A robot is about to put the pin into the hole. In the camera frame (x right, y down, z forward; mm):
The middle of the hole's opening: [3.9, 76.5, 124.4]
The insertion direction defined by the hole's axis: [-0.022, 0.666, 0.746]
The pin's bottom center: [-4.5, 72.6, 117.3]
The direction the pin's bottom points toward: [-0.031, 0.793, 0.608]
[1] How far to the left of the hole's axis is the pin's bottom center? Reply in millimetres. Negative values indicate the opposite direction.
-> 8.7

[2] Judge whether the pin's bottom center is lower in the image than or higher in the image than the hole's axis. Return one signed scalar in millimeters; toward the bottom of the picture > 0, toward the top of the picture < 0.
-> 1.9

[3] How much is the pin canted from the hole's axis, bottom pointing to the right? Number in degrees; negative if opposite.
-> -1

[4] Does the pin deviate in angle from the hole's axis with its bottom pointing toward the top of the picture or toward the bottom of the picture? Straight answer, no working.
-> Down
